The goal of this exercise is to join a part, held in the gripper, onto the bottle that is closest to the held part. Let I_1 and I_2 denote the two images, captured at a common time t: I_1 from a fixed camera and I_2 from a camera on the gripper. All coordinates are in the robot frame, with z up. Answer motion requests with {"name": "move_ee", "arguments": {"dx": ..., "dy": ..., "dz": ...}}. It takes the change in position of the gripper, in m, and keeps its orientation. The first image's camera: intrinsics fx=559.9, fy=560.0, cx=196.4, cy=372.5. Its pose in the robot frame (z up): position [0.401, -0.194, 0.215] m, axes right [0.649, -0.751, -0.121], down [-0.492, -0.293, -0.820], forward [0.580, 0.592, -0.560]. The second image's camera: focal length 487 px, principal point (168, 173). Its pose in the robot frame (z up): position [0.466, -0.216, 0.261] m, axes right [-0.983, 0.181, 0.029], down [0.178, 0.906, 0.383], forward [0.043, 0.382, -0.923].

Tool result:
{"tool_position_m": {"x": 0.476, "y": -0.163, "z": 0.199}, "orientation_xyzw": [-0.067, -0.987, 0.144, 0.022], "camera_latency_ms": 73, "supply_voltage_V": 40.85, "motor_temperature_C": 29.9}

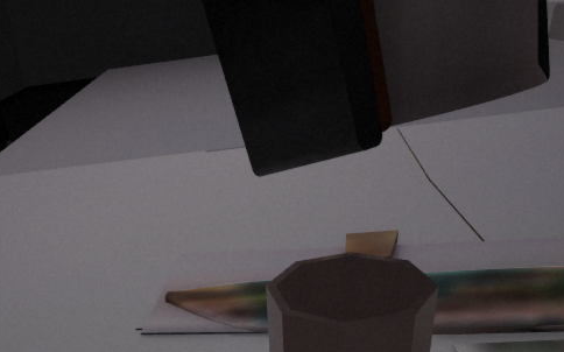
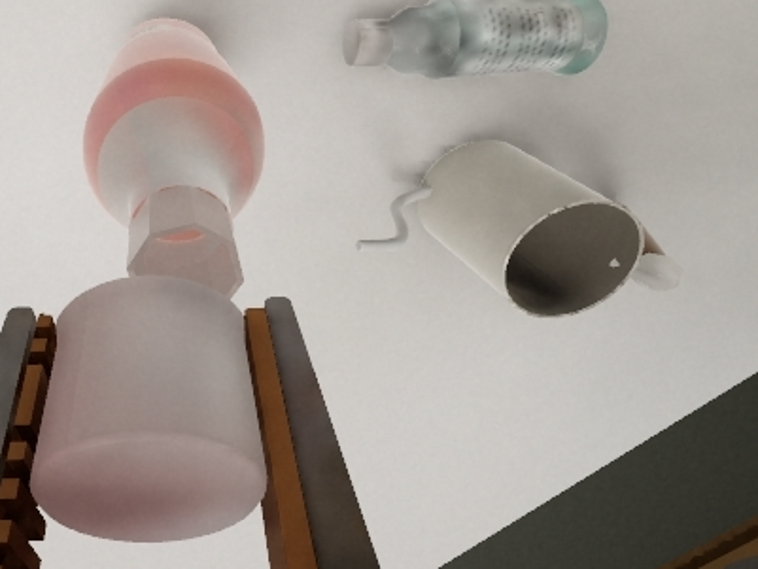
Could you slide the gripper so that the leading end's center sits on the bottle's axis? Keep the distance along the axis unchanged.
{"name": "move_ee", "arguments": {"dx": -0.006, "dy": 0.003, "dz": 0.000}}
